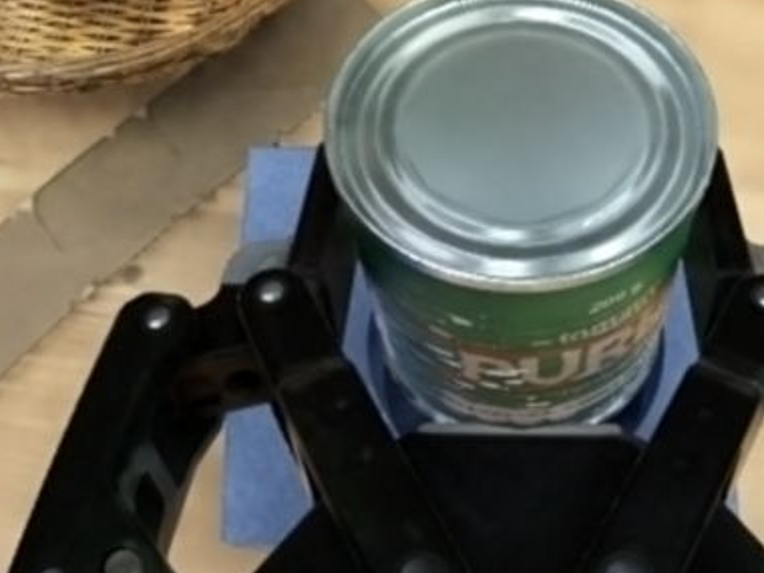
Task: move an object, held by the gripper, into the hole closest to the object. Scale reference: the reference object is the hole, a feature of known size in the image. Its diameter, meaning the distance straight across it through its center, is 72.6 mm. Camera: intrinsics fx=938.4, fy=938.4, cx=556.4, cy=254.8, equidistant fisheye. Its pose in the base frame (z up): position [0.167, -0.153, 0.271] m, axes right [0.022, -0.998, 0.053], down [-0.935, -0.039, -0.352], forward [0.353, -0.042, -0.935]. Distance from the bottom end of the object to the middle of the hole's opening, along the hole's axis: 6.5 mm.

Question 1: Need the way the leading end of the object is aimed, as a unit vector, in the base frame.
[-0.17, -0.02, -0.99]
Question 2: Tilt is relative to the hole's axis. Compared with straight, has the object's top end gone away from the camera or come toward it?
Away
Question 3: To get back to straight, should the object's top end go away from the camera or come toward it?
Toward
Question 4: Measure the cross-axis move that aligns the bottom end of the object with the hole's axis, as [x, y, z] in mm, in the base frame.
[-4.9, 0.6, 0.0]
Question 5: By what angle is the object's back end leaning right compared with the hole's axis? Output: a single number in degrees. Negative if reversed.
-1
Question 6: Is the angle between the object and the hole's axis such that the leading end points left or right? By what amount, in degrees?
1° right
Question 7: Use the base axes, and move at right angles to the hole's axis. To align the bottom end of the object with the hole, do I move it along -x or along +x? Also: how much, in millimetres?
5 mm -x
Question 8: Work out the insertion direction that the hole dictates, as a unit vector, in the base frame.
[0.00, 0.00, -1.00]
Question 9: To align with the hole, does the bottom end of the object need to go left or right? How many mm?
0 mm
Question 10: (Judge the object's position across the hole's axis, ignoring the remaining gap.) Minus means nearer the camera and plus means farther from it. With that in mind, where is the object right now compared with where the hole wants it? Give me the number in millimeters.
+5 mm
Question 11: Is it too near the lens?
No
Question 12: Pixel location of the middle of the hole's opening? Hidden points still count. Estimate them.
(516, 340)
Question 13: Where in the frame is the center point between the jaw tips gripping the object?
(520, 156)
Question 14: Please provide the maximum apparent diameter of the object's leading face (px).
282
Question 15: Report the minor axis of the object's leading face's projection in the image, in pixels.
251
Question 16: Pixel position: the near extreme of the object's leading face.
(512, 447)
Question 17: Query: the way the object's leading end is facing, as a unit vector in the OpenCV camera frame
[-0.04, 0.51, 0.86]
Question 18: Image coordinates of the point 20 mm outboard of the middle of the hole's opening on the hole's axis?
(517, 316)
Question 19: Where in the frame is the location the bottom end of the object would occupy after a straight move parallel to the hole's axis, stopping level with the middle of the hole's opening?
(519, 320)
